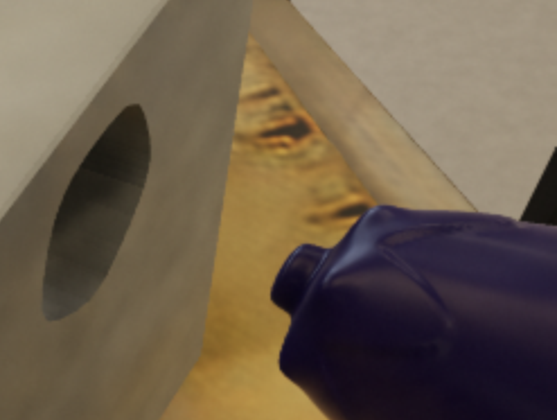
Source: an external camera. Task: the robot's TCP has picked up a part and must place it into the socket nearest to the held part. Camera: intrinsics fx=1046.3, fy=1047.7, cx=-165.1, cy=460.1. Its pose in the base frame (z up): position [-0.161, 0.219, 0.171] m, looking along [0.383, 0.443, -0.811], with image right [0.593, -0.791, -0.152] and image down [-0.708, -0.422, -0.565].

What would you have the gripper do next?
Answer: Swing the part's back end 5° up in the image and 4° towards the camera, pivoting on its leading end. Shift the part 1 mm down in the image and 1 mm away from the camera. Then guide it straight in.
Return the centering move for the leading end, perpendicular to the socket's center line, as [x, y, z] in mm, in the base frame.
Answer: [-0.1, 0.0, -1.9]
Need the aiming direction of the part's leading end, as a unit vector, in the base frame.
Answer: [0.01, 0.99, 0.11]
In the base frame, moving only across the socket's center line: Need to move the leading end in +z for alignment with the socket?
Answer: no
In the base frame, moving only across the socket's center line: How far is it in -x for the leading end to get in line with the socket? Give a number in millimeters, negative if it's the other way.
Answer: 0
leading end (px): [280, 269]
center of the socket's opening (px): [97, 218]
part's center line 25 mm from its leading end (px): [520, 377]
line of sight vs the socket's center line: 71°
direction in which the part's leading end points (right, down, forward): [-0.80, -0.49, 0.35]
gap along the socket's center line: 22 mm
